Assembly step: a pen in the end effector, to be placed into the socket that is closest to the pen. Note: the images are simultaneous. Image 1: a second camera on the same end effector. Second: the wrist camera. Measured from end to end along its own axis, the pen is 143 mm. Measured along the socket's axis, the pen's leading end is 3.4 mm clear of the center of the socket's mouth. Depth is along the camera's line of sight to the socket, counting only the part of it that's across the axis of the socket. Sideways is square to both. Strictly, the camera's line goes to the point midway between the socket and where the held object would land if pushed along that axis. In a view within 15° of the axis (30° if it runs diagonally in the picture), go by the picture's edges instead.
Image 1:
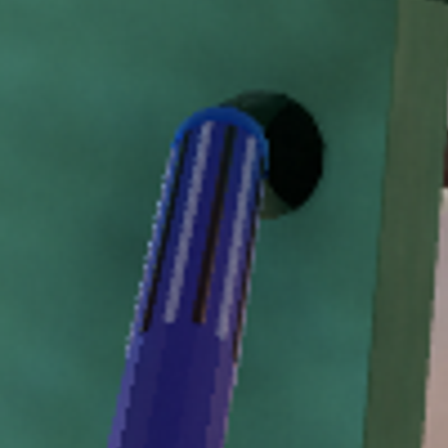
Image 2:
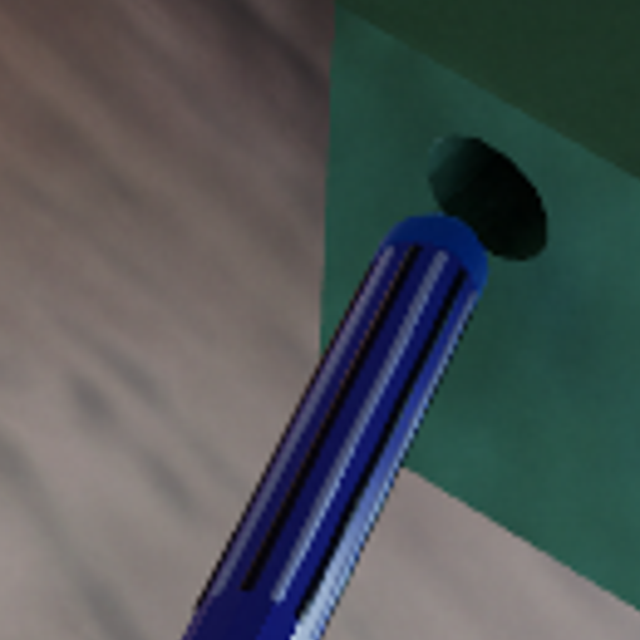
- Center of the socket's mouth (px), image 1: [260, 155]
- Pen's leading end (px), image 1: [221, 143]
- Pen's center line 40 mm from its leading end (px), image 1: [176, 392]
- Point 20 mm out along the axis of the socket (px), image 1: [192, 156]
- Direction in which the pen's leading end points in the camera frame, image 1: [0.01, -0.37, 0.93]
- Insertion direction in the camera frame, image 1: [0.17, 0.00, 0.99]
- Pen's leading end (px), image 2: [441, 246]
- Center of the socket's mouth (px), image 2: [487, 198]
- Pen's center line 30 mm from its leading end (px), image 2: [291, 556]
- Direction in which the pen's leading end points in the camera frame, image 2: [0.13, -0.54, 0.83]
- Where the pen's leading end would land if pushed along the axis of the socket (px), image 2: [475, 216]
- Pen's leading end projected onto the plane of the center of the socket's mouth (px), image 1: [232, 143]
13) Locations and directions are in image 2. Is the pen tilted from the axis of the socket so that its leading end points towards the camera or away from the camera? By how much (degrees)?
Away, 19°
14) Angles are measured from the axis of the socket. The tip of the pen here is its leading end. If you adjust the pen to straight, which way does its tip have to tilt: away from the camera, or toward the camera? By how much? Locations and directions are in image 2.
Toward the camera, 19 degrees
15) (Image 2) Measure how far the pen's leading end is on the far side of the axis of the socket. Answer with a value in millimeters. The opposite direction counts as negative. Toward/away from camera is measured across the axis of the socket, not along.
2
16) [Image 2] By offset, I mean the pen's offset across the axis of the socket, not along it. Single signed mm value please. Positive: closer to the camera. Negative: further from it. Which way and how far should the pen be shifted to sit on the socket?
2
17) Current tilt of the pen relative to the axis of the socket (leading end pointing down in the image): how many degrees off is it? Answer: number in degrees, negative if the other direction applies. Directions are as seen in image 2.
-13
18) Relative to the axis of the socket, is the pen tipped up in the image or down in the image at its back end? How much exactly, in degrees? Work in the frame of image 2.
Down, 13°
